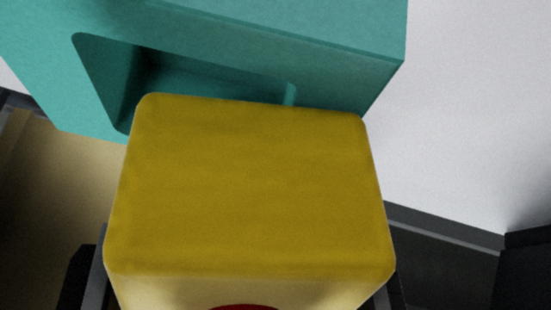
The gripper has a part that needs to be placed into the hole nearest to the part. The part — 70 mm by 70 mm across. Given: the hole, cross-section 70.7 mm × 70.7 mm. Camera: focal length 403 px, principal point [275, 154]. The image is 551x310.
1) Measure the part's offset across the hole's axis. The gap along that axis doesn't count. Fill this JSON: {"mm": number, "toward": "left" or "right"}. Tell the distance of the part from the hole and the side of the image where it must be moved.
{"mm": 23.7, "toward": "left"}

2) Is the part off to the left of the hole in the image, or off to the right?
It's off to the right.

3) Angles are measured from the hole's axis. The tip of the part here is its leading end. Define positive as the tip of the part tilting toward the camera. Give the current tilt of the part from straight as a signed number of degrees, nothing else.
-16

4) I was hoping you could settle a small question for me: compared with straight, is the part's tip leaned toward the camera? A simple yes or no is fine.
No

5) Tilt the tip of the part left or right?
Right

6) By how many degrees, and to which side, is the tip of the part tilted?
8° to the left

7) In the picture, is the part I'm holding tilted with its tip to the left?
Yes
